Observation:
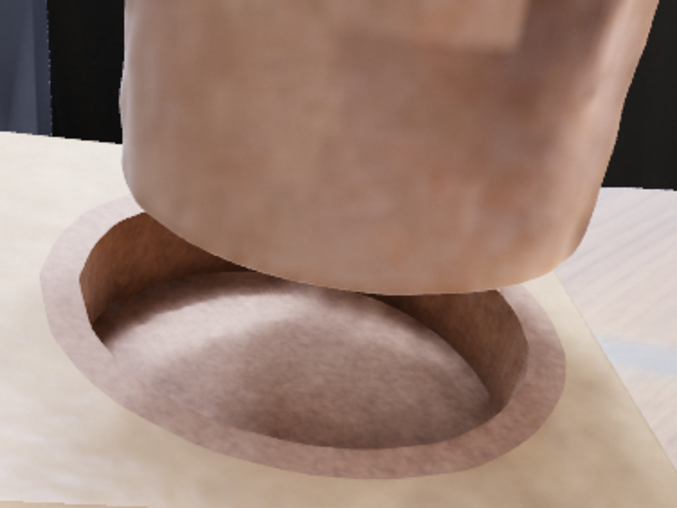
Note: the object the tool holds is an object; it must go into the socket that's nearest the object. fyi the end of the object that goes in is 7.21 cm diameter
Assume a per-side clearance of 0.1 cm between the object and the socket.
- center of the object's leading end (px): (351,191)
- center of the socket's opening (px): (307,302)
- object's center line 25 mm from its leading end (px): (379,24)
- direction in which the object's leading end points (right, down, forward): [-0.11, 0.81, 0.57]
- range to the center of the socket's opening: 17.1 cm
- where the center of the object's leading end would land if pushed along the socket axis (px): (327,294)
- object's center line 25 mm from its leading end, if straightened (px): (390,29)
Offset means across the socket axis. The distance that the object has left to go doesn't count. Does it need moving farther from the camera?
No.
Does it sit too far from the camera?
Yes.
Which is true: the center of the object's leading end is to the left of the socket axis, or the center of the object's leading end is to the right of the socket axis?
right
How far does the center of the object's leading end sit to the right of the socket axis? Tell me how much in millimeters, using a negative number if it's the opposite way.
+2.9
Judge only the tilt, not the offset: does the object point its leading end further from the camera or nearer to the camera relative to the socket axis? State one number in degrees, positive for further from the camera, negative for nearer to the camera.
-3
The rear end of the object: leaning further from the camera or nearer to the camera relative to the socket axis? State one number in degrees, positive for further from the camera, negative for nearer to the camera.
+3
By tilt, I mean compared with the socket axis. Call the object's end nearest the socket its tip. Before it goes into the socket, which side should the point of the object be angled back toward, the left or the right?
It should be angled back toward the left.
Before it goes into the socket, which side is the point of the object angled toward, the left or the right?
It's angled toward the right.
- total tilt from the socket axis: 5 deg
